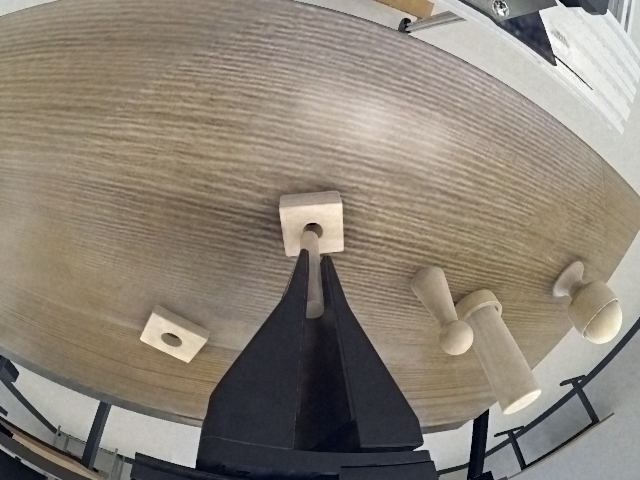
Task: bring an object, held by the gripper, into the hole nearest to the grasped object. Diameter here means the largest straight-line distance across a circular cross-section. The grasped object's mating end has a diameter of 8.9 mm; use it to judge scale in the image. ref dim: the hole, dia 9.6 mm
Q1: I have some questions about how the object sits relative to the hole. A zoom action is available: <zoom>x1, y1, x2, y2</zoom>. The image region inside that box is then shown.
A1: <zoom>260, 200, 360, 300</zoom>
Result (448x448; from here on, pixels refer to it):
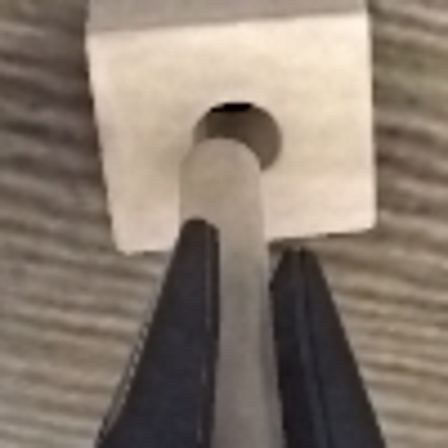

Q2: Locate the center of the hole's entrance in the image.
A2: [236, 142]

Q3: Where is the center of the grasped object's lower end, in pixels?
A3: [219, 169]

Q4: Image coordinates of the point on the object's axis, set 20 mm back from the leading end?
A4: [224, 281]

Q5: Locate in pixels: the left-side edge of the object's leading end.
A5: [179, 172]

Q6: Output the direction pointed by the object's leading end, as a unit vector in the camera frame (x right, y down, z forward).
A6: [-0.05, -0.54, 0.84]

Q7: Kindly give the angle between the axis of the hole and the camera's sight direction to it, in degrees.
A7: 31°

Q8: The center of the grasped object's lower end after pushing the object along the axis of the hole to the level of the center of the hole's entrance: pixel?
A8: [219, 157]

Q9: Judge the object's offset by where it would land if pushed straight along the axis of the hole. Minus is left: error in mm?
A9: -2.0 mm

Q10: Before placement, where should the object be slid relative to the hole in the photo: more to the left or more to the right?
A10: It should be slid more to the right.

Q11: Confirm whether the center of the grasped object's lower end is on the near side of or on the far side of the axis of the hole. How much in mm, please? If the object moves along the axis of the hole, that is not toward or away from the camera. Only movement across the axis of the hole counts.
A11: far side, 1.8 mm

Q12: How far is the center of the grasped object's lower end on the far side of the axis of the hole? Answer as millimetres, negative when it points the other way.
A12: +1.8

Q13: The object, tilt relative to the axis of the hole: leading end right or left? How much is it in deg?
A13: right, 1°

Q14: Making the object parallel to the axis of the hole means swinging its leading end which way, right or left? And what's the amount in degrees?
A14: left, 1°
